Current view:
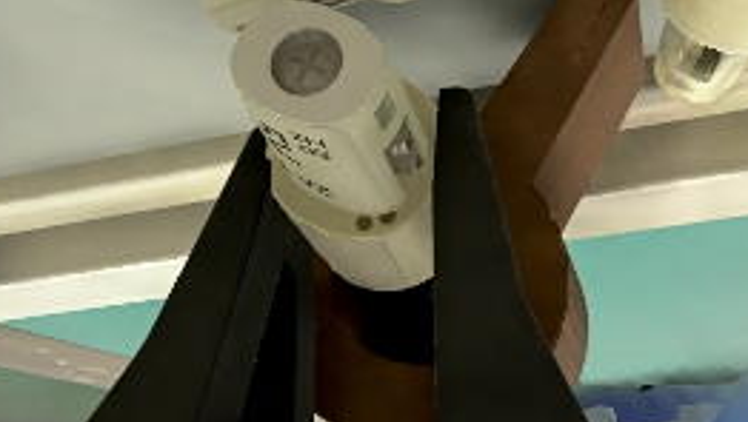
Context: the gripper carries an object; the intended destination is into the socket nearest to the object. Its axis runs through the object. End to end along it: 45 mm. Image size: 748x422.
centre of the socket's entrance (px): (410,283)
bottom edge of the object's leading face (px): (389,292)
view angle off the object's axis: 21°
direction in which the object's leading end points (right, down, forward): [0.11, 0.36, 0.93]
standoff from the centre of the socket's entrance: 11 mm
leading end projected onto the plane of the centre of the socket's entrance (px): (410,240)
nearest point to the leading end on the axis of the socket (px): (391,263)

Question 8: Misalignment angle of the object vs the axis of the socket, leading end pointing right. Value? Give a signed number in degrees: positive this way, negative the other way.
-4

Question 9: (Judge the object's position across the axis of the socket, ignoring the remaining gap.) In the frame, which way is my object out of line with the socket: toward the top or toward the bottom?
top

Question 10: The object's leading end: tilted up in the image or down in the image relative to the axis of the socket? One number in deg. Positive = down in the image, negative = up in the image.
2

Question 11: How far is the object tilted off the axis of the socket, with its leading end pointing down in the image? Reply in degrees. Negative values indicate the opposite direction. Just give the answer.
2
